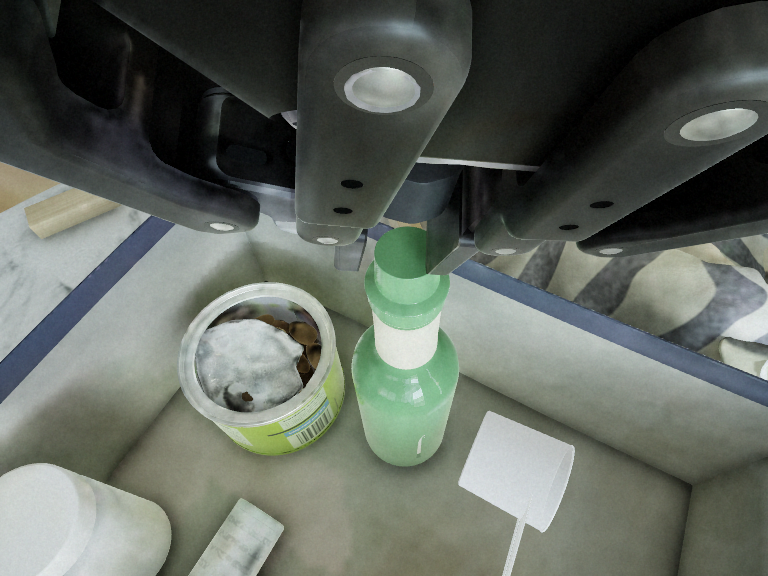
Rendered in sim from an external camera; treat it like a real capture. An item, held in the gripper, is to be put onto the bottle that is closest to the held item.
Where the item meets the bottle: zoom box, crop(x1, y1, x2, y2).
crop(310, 110, 530, 330)
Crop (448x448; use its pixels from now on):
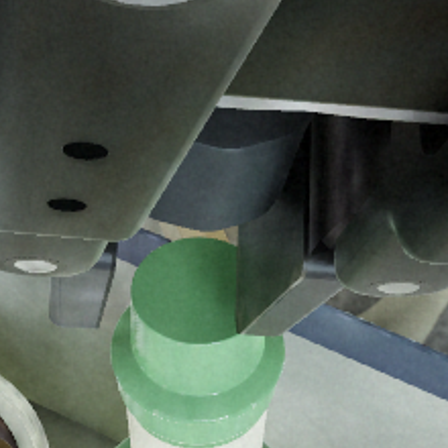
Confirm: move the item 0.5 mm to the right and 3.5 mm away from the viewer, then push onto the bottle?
No. Swing the item's rear end 8° to the left and 8° away from the viewer, pivoting on its lower end. Then make that move, and guide it straight on.
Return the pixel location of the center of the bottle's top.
(198, 288)
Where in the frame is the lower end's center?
(196, 152)
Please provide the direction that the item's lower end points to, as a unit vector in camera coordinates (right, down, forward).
[-0.10, 0.42, 0.90]
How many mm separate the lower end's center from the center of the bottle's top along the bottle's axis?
30.7 mm
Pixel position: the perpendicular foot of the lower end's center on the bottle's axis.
(200, 131)
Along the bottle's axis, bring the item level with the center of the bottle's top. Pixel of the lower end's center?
(194, 307)
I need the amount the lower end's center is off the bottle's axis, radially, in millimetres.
3.5
